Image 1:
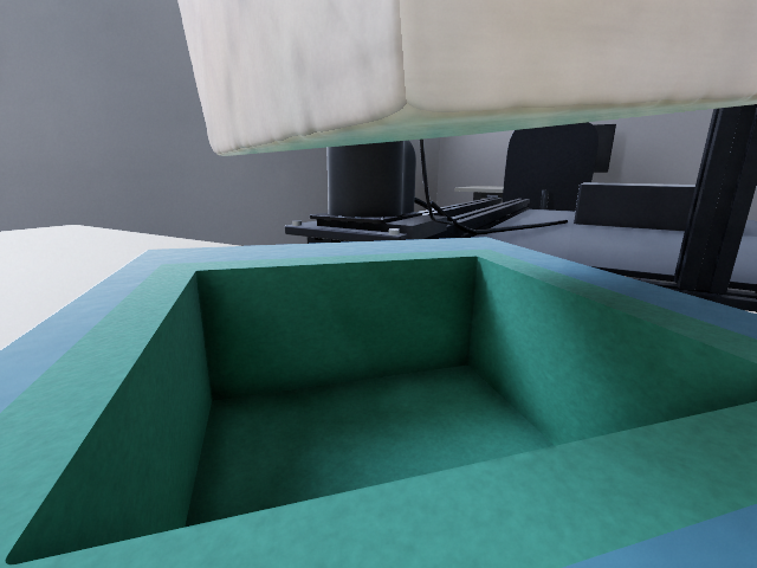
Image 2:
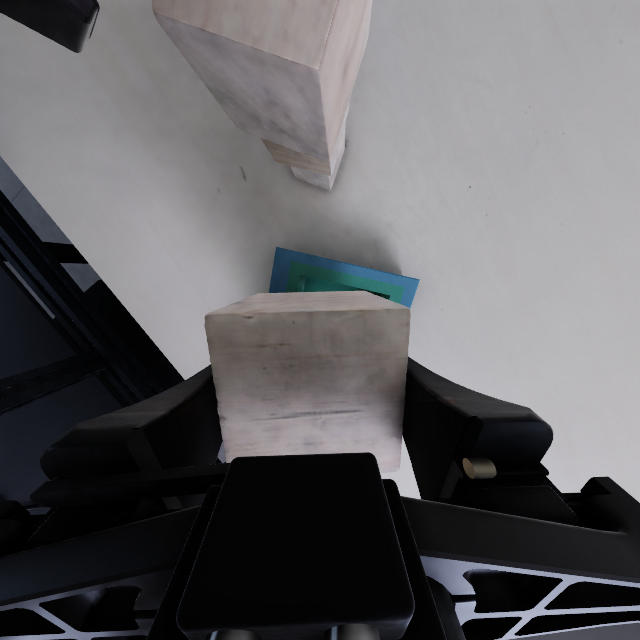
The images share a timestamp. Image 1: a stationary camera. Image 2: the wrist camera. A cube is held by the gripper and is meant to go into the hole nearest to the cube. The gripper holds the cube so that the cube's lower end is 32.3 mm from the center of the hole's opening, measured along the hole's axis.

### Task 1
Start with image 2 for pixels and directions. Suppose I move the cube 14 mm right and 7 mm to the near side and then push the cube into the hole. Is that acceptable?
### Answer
No. Tilt the cube's rear end 6.6 deg left, pivoting on its leading end. Turn it 14.1 deg clockwise, as seen from its rear end. Then make that move, and slide it straight in.
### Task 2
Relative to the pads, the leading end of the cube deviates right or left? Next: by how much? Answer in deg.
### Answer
0.1 deg left
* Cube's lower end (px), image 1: (461, 132)
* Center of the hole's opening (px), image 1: (397, 308)
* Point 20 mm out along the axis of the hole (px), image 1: (400, 200)
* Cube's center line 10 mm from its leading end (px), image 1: (460, 74)
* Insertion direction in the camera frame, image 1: [-0.01, 0.96, 0.28]
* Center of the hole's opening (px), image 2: (334, 327)
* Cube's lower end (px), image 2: (313, 341)
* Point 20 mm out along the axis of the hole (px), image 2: (333, 333)
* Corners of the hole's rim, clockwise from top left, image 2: (300, 274), (390, 295), (365, 376), (284, 355)
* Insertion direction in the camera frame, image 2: [0.10, -0.23, 0.97]
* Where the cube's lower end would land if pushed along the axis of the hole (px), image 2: (317, 330)
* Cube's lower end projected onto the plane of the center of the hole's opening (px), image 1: (450, 293)
